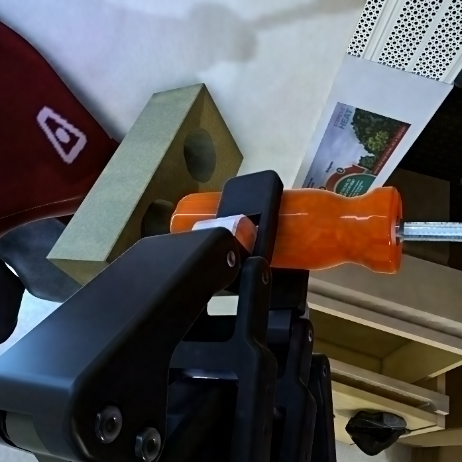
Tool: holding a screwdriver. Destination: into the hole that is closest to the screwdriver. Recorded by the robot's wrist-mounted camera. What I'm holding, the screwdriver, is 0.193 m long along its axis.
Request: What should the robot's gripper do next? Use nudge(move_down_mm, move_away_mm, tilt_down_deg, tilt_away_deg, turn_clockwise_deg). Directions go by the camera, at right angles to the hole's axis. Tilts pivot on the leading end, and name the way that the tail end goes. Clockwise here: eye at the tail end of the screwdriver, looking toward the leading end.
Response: nudge(1.8, 8.1, -1, 0, 0)
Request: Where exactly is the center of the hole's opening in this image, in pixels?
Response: (163, 231)
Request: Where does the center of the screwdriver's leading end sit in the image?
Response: (186, 227)
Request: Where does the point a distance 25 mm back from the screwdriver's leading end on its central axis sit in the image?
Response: (236, 228)
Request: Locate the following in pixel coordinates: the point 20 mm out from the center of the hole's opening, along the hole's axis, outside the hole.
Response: (197, 231)
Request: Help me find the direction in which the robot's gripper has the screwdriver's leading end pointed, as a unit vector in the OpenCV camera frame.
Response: [-0.87, -0.01, 0.50]
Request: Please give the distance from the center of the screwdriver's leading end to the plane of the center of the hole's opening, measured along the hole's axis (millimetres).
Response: 20
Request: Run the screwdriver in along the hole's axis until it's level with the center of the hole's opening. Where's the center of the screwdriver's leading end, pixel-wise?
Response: (151, 227)
